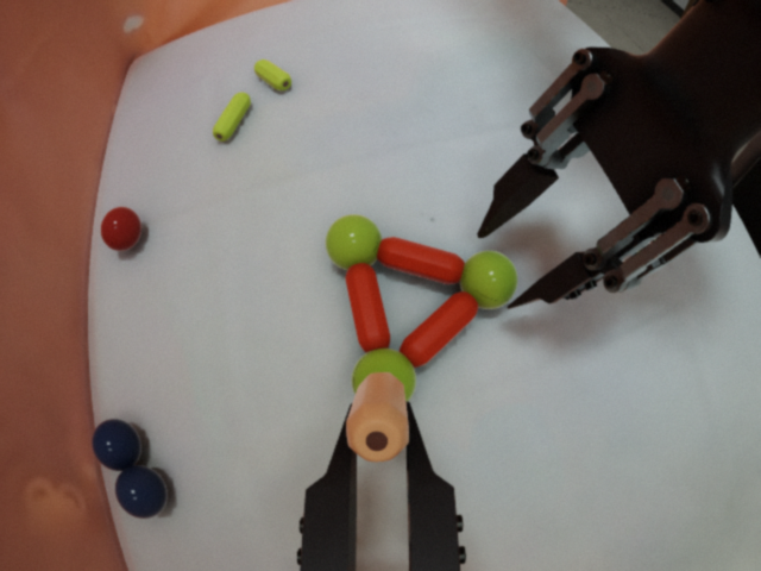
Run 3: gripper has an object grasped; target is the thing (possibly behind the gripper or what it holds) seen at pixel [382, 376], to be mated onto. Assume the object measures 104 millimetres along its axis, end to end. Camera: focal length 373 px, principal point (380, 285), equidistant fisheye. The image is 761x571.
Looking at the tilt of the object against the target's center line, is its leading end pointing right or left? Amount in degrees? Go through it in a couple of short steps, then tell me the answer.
Leading end at (383, 374)
50 mm back along its center line: (379, 409)
If it were straight, that would be at (378, 356)
The difference has a component of 0.4 px right
At about 2.97 px/mm, that's 0.4 / 2.97 = 0.1 mm
Its rear end leans asin(0.1 / 50) = 0° that way
So: 0 degrees

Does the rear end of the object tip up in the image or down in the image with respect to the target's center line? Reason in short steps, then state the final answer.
Leading end at (383, 374)
50 mm back along its center line: (379, 409)
If it were straight, that would be at (378, 356)
The difference has a component of 52.2 px down in the image
At about 2.93 px/mm, that's 52.2 / 2.93 = 17.8 mm
Its rear end leans asin(17.8 / 50) = 21° that way, so its leading end points up in the image
So: Down

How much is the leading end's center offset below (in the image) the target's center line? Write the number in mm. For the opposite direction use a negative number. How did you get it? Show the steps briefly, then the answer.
Leading end at (383, 374), target at (382, 376)
Gap along the axis ≈ 8.2 mm
Pushed straight on, it lands at (383, 376)
Its miss has a component of 0.3 px down in the image
Scale that way ≈ 2.01 px/mm
Offset = 0.3 / 2.01 = 0.1 mm
So: 0.1
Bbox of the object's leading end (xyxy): [352, 344, 414, 404]
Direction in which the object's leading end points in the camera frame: [0.03, 0.00, 1.00]
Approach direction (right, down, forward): [0.04, 0.35, 0.93]
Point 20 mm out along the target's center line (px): (381, 371)
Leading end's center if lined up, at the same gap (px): (382, 374)
